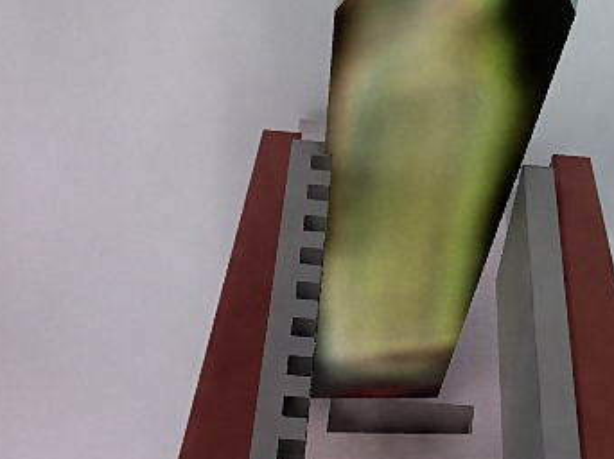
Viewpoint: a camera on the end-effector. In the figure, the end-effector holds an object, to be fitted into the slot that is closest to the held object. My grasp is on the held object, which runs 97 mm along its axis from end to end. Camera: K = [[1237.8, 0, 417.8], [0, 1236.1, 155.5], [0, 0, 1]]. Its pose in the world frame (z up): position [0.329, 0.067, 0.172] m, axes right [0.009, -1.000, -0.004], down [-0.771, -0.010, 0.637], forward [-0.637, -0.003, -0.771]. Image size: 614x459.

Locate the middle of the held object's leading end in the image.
(374, 387)

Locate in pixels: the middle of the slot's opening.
(401, 418)

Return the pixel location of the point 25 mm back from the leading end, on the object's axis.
(389, 305)

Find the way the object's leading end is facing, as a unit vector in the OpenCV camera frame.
[-0.10, 0.55, 0.83]

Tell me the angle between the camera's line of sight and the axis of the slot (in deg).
39

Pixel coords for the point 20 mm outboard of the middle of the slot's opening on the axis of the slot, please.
(418, 318)

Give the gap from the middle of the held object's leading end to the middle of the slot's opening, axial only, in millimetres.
1.4

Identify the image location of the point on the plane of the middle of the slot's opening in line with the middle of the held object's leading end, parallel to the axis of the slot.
(373, 393)

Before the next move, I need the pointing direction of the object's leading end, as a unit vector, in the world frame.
[-0.95, 0.09, -0.29]

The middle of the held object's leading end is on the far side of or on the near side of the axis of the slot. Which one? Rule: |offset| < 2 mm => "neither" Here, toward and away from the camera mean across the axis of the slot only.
Far side

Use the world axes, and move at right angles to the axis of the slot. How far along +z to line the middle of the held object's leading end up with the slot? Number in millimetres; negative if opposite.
3.9

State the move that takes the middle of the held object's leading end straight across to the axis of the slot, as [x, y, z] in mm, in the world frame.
[-0.4, -3.9, 3.9]

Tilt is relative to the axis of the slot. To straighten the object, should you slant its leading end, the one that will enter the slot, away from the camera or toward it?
toward

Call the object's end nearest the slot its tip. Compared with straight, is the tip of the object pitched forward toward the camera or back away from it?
The tip is pitched back away from the camera.

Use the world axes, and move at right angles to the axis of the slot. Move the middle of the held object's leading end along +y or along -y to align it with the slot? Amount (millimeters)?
3.9 mm -y

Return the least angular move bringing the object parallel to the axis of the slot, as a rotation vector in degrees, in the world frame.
[2, 17, 0]
